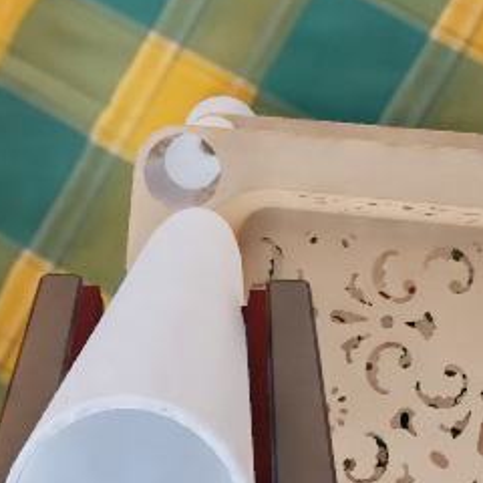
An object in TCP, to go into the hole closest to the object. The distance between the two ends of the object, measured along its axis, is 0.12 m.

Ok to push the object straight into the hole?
No. Move the object 4.4 mm left and 12.2 mm up in the image. Then push it straight in.

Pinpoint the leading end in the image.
(195, 248)

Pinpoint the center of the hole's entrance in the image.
(181, 172)

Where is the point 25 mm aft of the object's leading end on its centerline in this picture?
(189, 272)

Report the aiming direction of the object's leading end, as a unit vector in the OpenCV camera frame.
[0.05, 0.08, 1.00]

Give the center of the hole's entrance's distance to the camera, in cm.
21.5 cm

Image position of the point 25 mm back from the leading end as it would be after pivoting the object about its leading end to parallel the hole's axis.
(186, 272)

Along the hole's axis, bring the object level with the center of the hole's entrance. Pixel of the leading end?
(202, 231)
